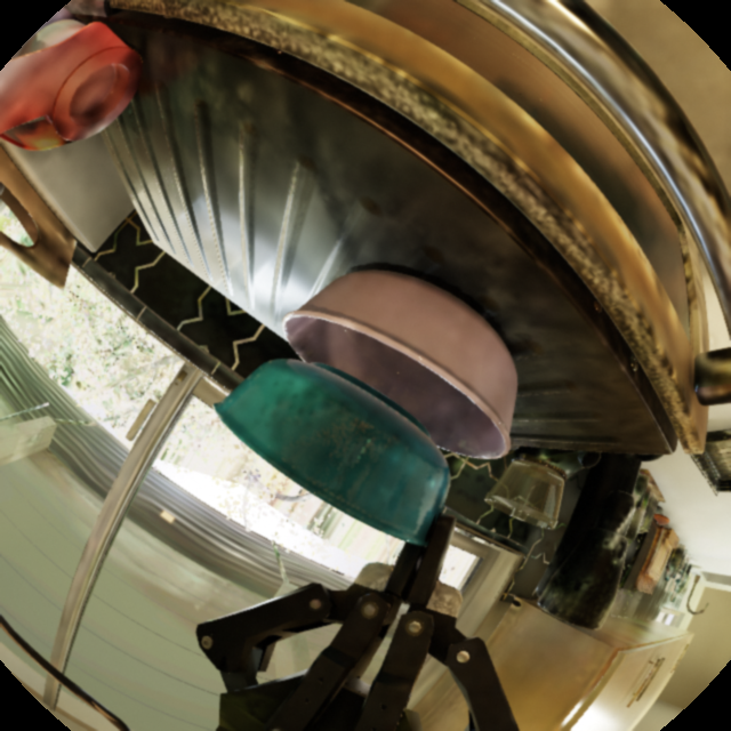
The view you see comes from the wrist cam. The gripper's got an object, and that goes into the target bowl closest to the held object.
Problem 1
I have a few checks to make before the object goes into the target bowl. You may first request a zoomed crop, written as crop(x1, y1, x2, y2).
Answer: crop(210, 90, 660, 540)
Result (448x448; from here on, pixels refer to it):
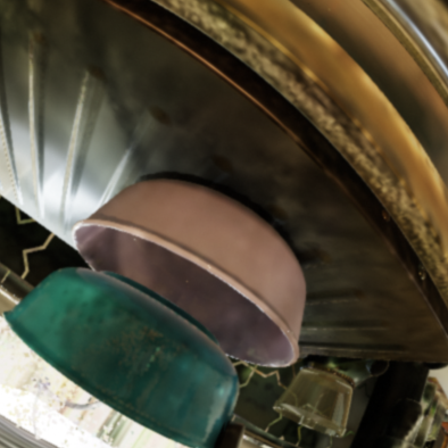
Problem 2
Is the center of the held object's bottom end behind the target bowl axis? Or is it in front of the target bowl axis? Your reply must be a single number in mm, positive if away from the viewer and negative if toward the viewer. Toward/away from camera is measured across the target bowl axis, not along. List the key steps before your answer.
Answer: Leading end at [158, 311], target bowl at [177, 305]
Gap along the axis ≈ 5.6 mm
Pushed straight in, it lands at [164, 302]
Its miss has a component of 3.8 px away from the viewer
Scale that way ≈ 0.5 px/mm
Offset = 3.8 / 0.5 = 7.6 mm
Answer: 7.6
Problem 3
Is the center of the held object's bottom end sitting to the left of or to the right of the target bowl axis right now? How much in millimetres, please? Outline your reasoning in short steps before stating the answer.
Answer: Leading end at [158, 311], target bowl at [177, 305]
Gap along the axis ≈ 5.6 mm
Pushed straight in, it lands at [164, 302]
Its miss has a component of 12.7 px to the left
Scale that way ≈ 2.13 px/mm
Offset = 12.7 / 2.13 = 6.0 mm
Answer: Left, 6.0 mm
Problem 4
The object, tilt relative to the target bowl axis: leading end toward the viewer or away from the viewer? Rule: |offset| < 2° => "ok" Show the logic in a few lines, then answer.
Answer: If it were straight, the object would be seen about 79° from end-on
It's seen about 80° from end-on
Its rear end leans 80 - 79 = 1° away from the viewer, so its leading end points toward the viewer
Answer: ok
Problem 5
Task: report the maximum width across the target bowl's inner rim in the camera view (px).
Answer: 249 px
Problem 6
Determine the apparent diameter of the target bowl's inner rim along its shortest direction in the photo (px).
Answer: 67 px
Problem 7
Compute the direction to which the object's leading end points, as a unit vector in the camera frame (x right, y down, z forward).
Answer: [0.53, -0.81, 0.27]
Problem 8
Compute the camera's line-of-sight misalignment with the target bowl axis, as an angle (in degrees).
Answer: 76°
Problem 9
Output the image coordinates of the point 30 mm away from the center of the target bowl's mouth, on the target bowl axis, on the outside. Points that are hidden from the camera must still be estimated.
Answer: [143, 362]
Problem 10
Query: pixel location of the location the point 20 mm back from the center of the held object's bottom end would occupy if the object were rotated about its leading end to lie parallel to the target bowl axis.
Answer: [136, 347]
